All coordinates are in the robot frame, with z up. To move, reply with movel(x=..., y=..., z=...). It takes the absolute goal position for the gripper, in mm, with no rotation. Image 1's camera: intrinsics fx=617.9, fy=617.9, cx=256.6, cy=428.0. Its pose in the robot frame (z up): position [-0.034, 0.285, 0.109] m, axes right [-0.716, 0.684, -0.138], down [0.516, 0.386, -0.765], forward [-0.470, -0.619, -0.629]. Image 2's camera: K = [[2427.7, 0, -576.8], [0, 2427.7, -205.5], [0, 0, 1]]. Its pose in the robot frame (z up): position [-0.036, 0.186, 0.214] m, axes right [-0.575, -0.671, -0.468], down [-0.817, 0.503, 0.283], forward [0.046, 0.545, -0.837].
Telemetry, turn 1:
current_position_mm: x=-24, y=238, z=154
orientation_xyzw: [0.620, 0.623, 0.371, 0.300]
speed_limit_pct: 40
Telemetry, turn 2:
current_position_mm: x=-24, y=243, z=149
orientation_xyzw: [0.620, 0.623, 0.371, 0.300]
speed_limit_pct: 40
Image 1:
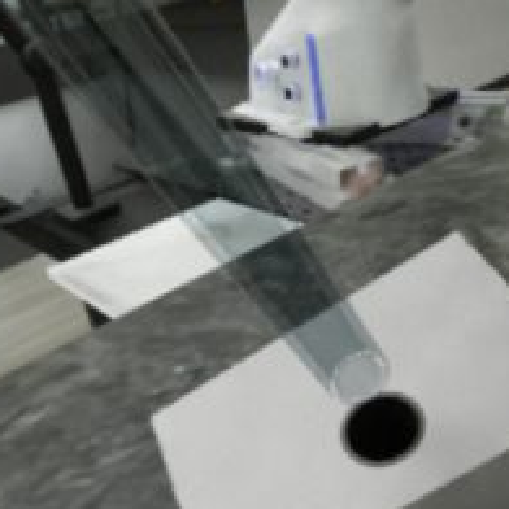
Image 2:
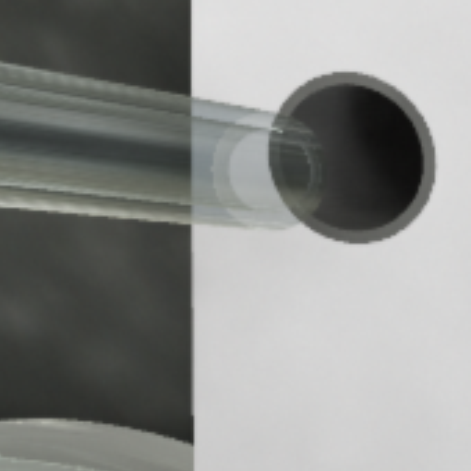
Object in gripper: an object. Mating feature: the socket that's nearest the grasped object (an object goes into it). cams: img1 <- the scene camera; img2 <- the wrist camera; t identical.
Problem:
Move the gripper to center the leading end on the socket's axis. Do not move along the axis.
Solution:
movel(x=-24, y=243, z=149)
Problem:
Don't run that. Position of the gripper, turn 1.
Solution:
x=-24, y=238, z=154
